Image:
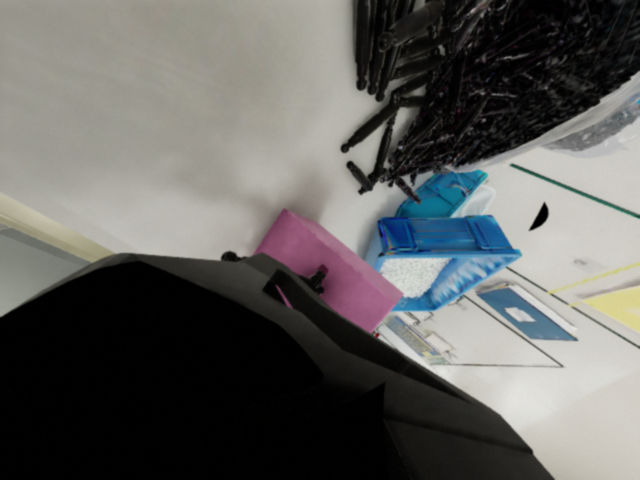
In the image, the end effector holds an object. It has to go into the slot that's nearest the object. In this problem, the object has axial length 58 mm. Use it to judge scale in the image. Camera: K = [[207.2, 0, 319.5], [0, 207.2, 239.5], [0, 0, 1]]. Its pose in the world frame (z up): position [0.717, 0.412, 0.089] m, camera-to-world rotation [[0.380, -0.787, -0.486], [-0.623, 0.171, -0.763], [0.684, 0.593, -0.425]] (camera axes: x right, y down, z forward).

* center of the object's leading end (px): (320, 290)
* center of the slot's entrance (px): (314, 281)
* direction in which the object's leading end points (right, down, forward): [0.62, 0.38, 0.68]
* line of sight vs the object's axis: 41°
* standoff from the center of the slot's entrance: 2 mm
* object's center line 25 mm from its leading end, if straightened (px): (296, 295)
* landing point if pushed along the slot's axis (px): (322, 290)
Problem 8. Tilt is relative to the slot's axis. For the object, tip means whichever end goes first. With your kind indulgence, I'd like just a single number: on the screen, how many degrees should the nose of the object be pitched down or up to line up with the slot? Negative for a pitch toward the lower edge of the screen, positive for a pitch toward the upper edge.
+19°
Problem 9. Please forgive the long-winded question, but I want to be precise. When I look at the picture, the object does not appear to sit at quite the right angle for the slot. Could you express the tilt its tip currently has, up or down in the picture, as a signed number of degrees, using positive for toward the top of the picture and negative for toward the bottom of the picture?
-19°
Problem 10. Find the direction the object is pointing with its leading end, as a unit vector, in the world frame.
[-0.40, -0.84, 0.36]
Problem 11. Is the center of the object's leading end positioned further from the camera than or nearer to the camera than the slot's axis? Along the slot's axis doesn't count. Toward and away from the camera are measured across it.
nearer
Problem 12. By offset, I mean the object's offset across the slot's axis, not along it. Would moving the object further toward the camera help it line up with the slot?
No
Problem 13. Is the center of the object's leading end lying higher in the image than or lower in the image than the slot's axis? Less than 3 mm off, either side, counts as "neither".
lower
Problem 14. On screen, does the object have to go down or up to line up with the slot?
Up
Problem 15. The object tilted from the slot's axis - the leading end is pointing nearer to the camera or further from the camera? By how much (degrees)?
11° nearer
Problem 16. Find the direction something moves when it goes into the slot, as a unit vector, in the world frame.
[-0.36, -0.93, 0.00]
